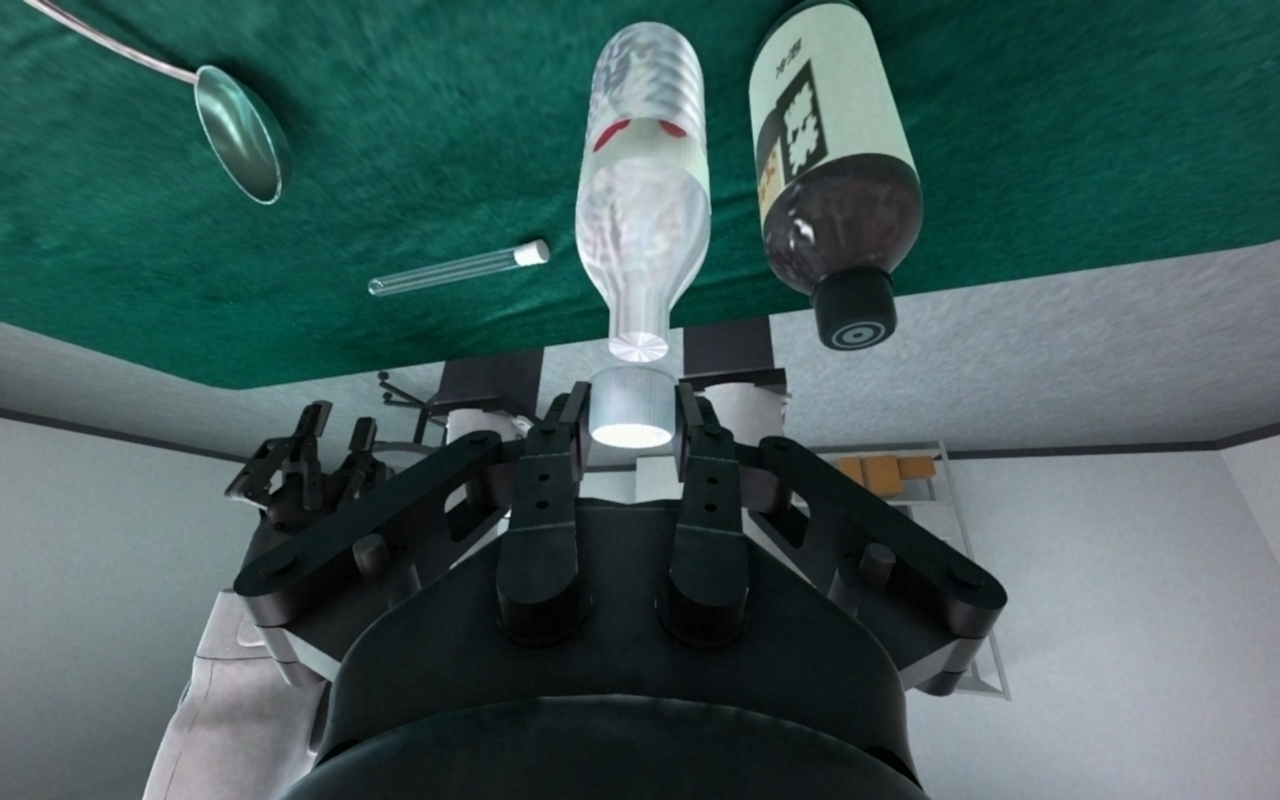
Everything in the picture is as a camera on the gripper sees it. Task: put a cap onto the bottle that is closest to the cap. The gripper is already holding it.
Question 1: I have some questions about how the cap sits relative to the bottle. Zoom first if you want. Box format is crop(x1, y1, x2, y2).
crop(550, 270, 750, 470)
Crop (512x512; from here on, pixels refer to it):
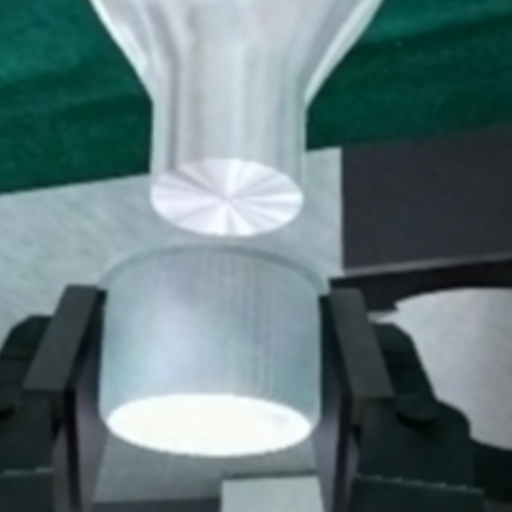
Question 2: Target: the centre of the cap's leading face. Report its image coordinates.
[213, 287]
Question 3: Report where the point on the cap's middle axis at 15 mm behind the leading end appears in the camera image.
[210, 381]
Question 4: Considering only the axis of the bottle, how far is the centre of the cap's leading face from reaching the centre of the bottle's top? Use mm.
22.3 mm
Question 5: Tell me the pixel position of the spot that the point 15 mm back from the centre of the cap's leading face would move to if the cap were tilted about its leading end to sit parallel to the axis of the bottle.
[209, 381]
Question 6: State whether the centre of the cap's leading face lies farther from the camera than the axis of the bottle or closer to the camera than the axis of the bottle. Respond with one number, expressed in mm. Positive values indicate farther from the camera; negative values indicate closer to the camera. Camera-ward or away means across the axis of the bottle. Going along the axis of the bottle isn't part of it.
-13.0
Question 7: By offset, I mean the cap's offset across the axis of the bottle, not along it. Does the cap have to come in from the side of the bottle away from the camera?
No
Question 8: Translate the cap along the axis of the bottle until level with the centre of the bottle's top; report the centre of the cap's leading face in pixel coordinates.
[218, 160]
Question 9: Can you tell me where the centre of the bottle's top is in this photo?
[226, 200]
